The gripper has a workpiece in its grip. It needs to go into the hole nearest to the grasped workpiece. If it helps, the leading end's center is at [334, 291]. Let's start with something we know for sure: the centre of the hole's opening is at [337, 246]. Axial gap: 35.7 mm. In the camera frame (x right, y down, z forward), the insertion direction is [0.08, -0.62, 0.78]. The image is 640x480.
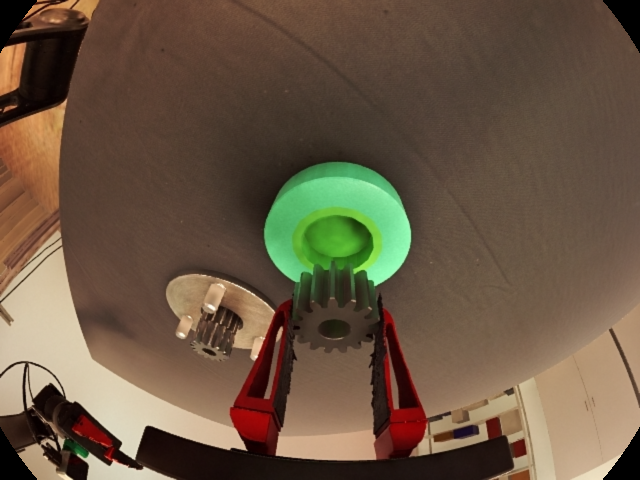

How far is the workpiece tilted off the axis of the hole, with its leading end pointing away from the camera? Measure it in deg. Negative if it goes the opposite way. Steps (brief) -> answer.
Leading end at [334, 291]
20 mm back along its center line: [334, 321]
If it were straight, that would be at [332, 323]
The difference has a component of 2.2 px towards the camera
At about 1.14 px/mm, that's 2.2 / 1.14 = 1.9 mm
Its rear end leans asin(1.9 / 20) = 5° that way, so its leading end points away from the camera
=> +5
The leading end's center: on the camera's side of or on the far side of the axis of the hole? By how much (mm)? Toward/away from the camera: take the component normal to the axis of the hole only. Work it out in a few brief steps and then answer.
Leading end at [334, 291], hole at [337, 246]
Gap along the axis ≈ 35.7 mm
Pushed straight in, it lands at [337, 248]
Its miss has a component of 2.4 px away from the camera
Scale that way ≈ 1.22 px/mm
Offset = 2.4 / 1.22 = 2.0 mm
=> far side, 2.0 mm
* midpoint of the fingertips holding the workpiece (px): [335, 304]
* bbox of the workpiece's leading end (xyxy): [295, 260, 374, 317]
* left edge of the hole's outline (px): [300, 244]
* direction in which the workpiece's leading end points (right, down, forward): [0.05, -0.54, 0.84]
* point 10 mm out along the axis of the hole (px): [336, 256]
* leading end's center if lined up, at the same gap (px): [334, 289]
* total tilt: 6°
